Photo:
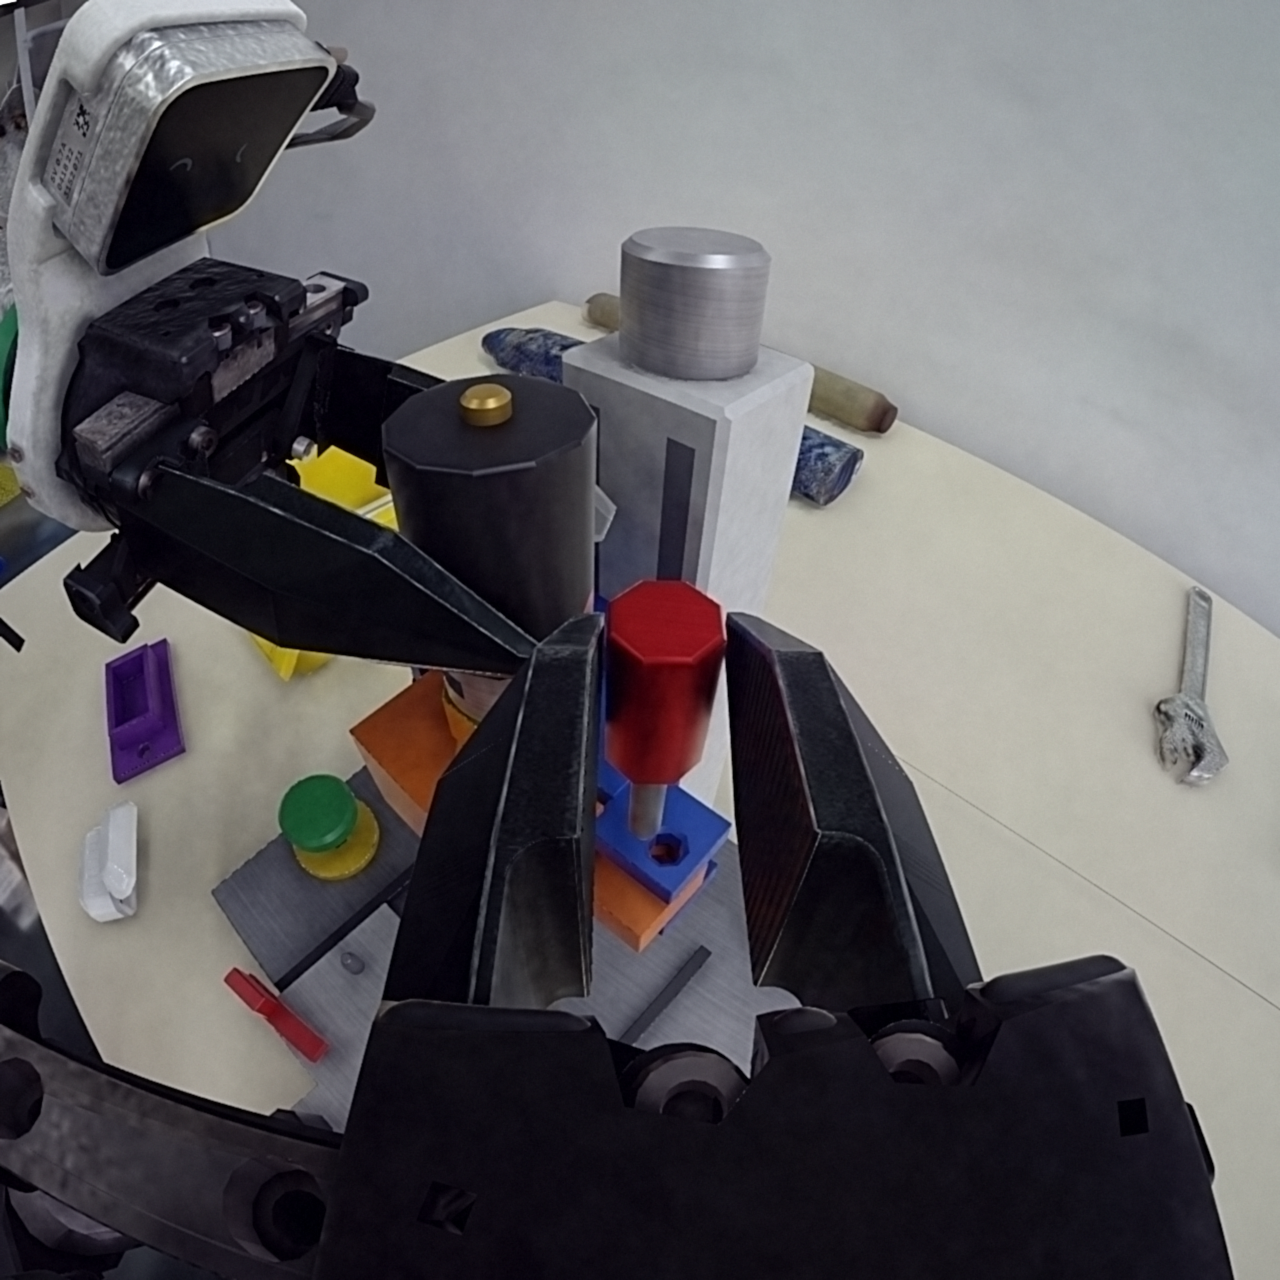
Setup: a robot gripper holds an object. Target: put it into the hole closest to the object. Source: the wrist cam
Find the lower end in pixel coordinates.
(643, 834)
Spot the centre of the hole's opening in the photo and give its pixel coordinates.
(666, 846)
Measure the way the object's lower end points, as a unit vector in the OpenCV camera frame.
[-0.04, 0.67, 0.74]
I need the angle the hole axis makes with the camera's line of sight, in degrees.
25 deg
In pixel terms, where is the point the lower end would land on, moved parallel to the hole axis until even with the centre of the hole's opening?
(641, 854)
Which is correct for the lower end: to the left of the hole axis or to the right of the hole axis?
Left
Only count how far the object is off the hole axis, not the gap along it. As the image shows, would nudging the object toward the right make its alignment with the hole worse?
No
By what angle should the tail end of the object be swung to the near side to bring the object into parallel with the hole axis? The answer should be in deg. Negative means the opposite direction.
-1
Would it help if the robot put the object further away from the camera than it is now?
Yes
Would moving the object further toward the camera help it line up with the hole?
No
